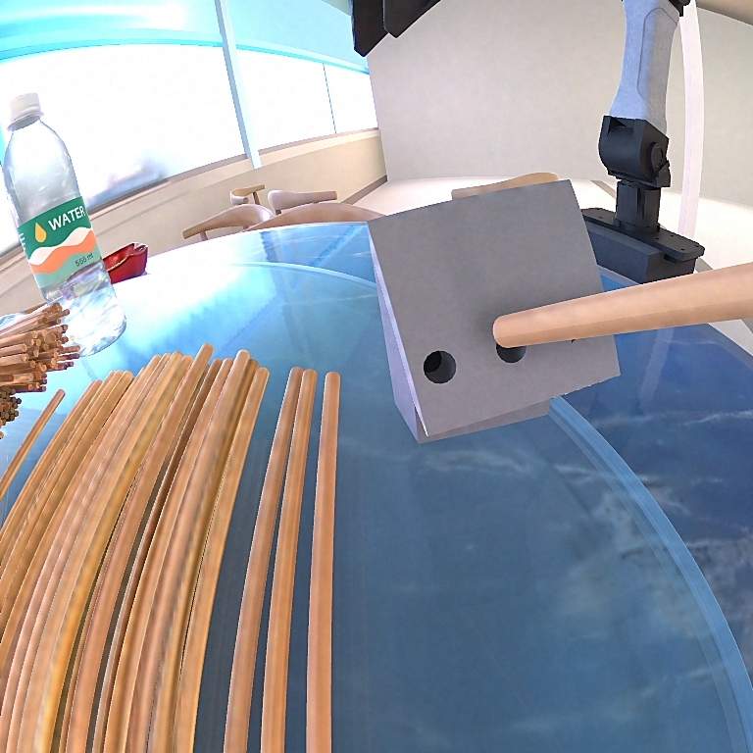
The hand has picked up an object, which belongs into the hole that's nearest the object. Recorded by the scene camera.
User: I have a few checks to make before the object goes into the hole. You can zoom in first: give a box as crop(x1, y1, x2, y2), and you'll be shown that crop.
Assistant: crop(420, 240, 610, 430)
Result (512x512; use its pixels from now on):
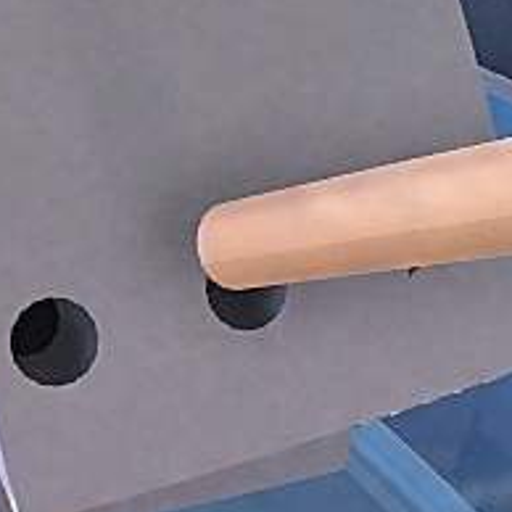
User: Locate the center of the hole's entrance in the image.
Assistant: (247, 287)
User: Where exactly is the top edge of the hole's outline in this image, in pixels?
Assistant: (251, 242)
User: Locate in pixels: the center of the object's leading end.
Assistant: (227, 246)
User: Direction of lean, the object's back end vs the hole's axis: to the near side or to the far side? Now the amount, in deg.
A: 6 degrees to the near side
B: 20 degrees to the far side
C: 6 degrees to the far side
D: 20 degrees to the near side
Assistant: B
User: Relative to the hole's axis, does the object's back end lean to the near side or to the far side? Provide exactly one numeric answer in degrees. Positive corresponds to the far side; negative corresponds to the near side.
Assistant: 20
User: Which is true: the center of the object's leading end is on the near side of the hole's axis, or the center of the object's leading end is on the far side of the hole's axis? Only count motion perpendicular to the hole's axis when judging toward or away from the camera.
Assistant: near side
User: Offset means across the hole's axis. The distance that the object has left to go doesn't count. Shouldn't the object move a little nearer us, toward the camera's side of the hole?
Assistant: No
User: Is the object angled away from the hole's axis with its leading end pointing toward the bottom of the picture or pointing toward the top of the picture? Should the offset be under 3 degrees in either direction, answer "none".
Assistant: down
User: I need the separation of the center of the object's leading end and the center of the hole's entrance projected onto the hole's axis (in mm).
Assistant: 9 mm
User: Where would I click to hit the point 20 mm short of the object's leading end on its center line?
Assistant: (406, 214)
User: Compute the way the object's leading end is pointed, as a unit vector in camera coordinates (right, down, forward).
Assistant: [-0.34, 0.02, 0.94]
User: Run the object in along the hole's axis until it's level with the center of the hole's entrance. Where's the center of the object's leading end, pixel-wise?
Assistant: (198, 245)
